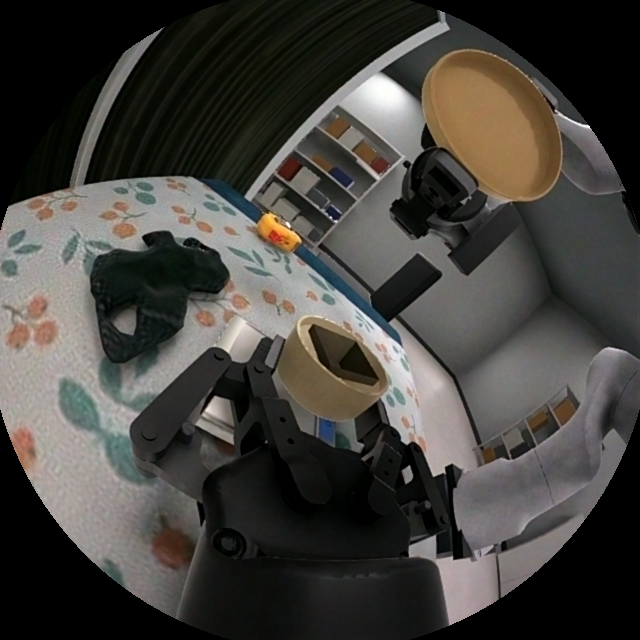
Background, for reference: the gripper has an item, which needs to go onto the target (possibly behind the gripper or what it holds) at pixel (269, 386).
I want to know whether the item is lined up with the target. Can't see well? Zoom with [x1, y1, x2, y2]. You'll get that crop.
[150, 250, 450, 550]
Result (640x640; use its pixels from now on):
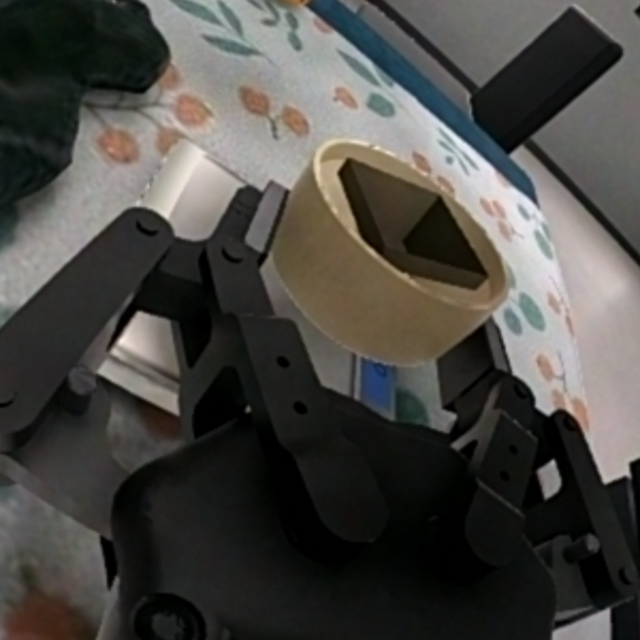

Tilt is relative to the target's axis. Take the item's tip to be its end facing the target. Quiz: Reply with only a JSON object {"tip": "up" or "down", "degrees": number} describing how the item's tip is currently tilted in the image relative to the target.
{"tip": "down", "degrees": 11}

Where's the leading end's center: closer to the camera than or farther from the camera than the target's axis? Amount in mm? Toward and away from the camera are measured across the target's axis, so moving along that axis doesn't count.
Farther, 2 mm

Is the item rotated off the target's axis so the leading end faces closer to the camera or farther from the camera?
Closer

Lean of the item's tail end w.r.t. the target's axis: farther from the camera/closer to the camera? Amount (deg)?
Farther, 4 degrees

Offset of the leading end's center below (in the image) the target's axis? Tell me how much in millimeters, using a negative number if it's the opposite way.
19

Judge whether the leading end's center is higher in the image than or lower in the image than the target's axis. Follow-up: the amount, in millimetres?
Lower, 19 mm
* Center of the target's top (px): (255, 290)
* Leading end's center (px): (363, 281)
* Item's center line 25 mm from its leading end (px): (411, 224)
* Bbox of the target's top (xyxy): [64, 133, 370, 466]
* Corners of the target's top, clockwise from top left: (181, 133), (370, 258), (357, 466), (64, 334)
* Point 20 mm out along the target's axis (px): (286, 264)
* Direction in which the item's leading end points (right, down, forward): [-0.54, 0.76, 0.35]
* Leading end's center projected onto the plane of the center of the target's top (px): (291, 331)
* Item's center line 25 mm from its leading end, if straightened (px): (421, 238)
